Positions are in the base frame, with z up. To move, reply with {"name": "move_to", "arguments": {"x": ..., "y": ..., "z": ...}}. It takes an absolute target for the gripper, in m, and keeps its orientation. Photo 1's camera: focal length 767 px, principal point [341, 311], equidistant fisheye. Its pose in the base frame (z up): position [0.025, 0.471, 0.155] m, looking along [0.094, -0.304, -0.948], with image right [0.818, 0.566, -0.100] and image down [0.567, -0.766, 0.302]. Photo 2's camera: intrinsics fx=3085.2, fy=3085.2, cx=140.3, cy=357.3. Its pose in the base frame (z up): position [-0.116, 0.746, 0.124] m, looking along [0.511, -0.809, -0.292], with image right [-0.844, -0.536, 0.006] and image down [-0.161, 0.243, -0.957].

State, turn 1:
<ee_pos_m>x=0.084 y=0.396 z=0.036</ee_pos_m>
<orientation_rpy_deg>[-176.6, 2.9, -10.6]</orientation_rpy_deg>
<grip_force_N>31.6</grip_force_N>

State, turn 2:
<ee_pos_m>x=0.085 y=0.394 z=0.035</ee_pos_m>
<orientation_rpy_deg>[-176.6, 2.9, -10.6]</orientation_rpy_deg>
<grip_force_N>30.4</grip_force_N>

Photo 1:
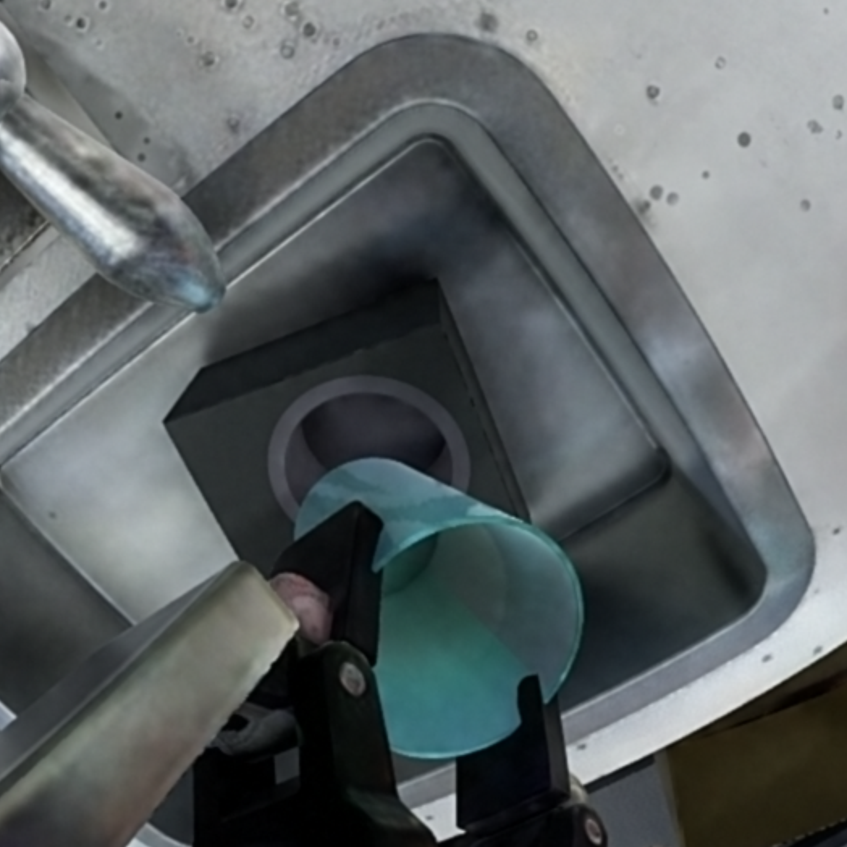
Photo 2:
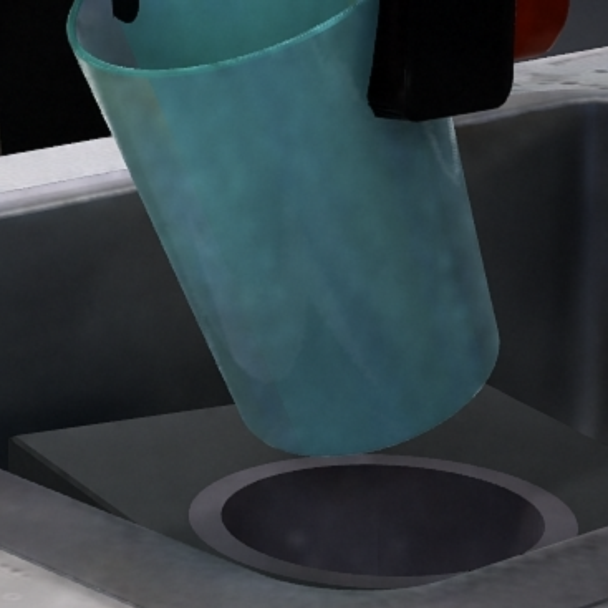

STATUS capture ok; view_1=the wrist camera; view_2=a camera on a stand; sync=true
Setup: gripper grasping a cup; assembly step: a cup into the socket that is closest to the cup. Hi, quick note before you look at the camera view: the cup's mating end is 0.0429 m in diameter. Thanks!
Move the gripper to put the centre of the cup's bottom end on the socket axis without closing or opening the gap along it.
{"name": "move_to", "arguments": {"x": 0.080, "y": 0.399, "z": 0.035}}
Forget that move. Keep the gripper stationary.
{"name": "move_to", "arguments": {"x": 0.085, "y": 0.394, "z": 0.035}}
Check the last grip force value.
30.4 N
